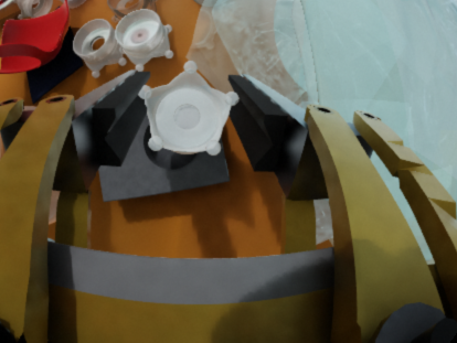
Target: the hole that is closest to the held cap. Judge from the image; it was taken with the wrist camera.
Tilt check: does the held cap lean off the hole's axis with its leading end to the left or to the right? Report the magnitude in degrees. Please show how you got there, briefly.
Leading end at (186, 123)
30 mm back along its center line: (187, 107)
If it were straight, that would be at (177, 111)
The difference has a component of 9.9 px to the right
At about 1.98 px/mm, that's 9.9 / 1.98 = 5.0 mm
Its back end leans asin(5.0 / 30) = 10° that way, so its leading end points to the left
So: left, 10 degrees

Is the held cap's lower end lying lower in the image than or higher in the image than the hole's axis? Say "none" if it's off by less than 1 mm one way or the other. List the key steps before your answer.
Leading end at (186, 123), hole at (171, 140)
Gap along the axis ≈ 10.6 mm
Pushed straight in, it lands at (189, 127)
Its miss has a component of 12.5 px toward the top of the picture
Scale that way ≈ 1.47 px/mm
Offset = 12.5 / 1.47 = 8.5 mm
So: higher

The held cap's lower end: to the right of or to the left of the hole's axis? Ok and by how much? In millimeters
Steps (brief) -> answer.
Leading end at (186, 123), hole at (171, 140)
Gap along the axis ≈ 10.6 mm
Pushed straight in, it lands at (189, 127)
Its miss has a component of 17.9 px to the right
Scale that way ≈ 1.47 px/mm
Offset = 17.9 / 1.47 = 12.2 mm
So: right, 12.2 mm

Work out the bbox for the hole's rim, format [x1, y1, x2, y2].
[143, 111, 200, 169]

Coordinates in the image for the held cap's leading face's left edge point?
(155, 123)

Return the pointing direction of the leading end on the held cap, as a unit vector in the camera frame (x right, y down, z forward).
[-0.01, 0.21, 0.98]

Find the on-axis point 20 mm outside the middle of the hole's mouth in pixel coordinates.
(163, 135)
